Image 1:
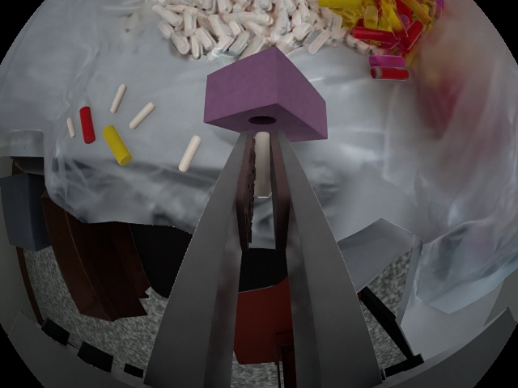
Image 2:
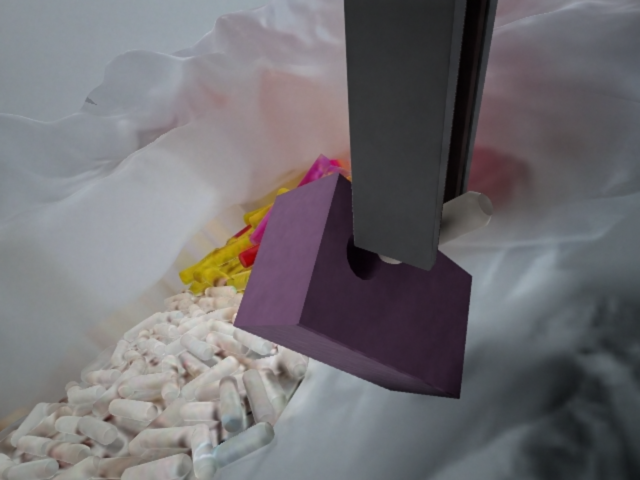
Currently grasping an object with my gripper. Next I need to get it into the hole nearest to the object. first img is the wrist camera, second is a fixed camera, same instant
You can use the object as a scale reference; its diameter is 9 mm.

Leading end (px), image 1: [262, 133]
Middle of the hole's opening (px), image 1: [262, 120]
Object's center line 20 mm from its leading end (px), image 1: [262, 171]
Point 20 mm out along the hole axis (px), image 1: [262, 158]
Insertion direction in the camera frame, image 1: [0.01, -1.00, -0.05]
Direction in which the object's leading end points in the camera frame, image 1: [0.01, -0.99, 0.15]
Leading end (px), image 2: [384, 251]
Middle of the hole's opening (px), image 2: [364, 254]
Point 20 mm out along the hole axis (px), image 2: [423, 243]
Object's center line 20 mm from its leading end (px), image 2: [440, 225]
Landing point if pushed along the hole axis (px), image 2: [365, 254]
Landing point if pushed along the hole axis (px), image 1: [262, 120]
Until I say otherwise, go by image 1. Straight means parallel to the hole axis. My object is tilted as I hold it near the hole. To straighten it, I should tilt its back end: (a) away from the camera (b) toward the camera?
a
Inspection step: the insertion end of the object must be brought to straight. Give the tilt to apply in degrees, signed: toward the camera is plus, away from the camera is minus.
12°
